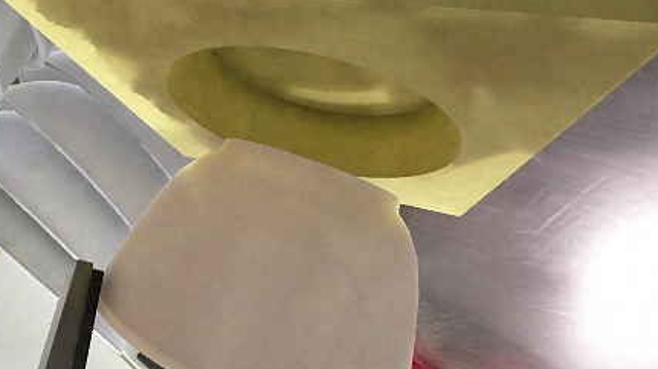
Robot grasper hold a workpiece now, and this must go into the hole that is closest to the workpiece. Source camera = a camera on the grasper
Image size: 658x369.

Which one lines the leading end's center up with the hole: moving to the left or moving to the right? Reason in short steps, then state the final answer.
Leading end at (310, 170), hole at (302, 128)
Gap along the axis ≈ 10.8 mm
Pushed straight in, it lands at (320, 134)
Its miss has a component of 18.7 px to the right
Scale that way ≈ 3.58 px/mm
Offset = 18.7 / 3.58 = 5.2 mm
=> left
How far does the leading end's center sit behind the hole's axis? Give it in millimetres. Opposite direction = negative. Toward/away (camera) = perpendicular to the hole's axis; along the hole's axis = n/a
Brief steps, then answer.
Leading end at (310, 170), hole at (302, 128)
Gap along the axis ≈ 10.8 mm
Pushed straight in, it lands at (320, 134)
Its miss has a component of 1.4 px away from the viewer
Scale that way ≈ 1.25 px/mm
Offset = 1.4 / 1.25 = 1.1 mm
=> +1.1
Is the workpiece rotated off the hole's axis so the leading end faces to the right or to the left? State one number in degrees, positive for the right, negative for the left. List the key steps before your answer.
Leading end at (310, 170)
50 mm back along its center line: (247, 331)
If it were straight, that would be at (259, 343)
The difference has a component of 14.5 px to the left
At about 3.55 px/mm, that's 14.5 / 3.55 = 4.1 mm
Its rear end leans asin(4.1 / 50) = 5° that way, so its leading end points to the right
=> +5
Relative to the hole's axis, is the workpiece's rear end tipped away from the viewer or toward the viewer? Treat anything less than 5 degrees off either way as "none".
away
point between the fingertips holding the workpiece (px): (243, 315)
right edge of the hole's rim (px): (448, 165)
